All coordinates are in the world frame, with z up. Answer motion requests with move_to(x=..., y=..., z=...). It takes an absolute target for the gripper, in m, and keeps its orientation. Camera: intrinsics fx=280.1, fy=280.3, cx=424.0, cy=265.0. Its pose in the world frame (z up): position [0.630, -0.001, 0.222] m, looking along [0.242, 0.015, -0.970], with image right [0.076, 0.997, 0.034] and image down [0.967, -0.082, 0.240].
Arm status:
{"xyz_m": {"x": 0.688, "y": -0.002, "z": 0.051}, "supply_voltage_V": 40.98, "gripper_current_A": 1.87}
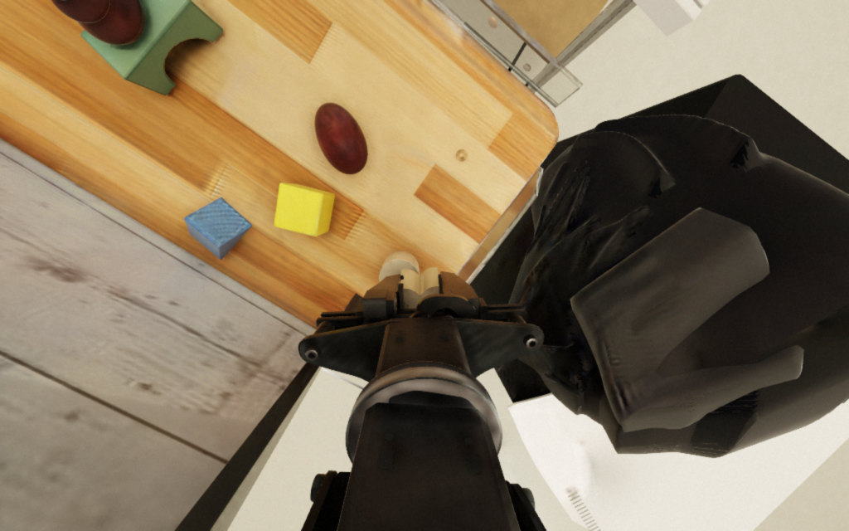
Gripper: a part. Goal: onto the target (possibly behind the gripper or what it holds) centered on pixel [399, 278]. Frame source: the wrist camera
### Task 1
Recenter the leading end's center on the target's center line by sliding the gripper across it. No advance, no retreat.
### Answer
move_to(x=0.687, y=-0.017, z=0.051)
